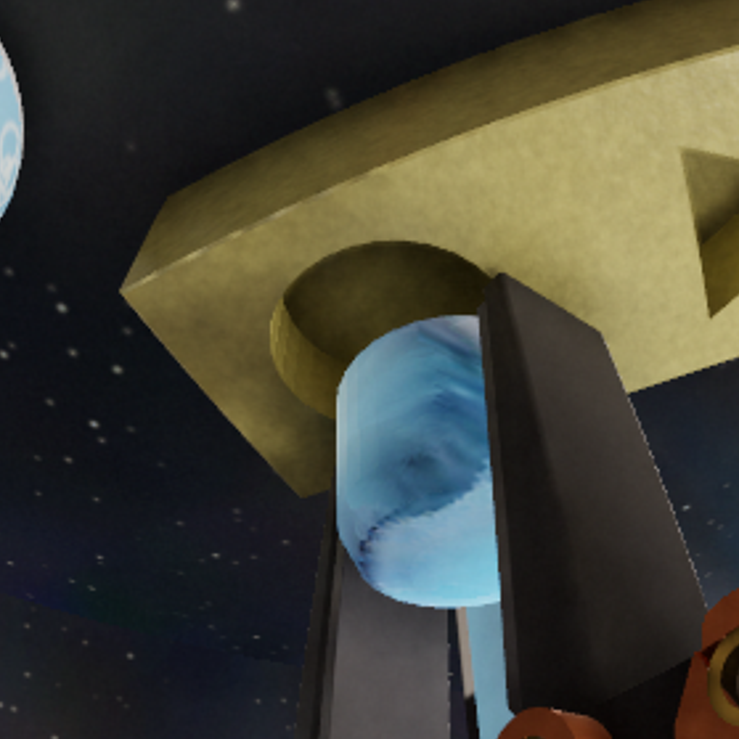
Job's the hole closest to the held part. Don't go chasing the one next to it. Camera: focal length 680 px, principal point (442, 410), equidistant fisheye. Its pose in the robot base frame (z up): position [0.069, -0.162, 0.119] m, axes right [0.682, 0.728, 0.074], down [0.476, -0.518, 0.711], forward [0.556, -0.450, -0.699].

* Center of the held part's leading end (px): (449, 404)
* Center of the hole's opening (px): (392, 346)
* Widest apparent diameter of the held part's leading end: 224 px
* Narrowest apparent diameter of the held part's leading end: 156 px
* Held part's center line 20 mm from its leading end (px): (463, 498)
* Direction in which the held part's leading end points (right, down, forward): [-0.10, -0.72, 0.68]
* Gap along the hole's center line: 4 mm
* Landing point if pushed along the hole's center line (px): (448, 387)

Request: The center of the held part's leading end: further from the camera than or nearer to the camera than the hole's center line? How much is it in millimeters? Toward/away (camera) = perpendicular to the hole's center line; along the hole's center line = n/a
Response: Further, 11 mm

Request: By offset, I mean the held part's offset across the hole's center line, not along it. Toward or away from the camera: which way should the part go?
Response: Toward the camera

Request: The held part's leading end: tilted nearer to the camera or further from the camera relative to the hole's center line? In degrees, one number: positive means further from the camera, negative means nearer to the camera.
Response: -1

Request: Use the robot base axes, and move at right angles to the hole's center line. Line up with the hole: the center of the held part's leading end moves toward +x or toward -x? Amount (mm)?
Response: -x, 14 mm

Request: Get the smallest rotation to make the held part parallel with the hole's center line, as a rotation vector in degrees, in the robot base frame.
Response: [0, -2, 0]

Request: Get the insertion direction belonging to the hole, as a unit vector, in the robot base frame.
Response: [0.00, 0.00, -1.00]

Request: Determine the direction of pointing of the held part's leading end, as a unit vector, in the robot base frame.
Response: [-0.03, 0.00, -1.00]
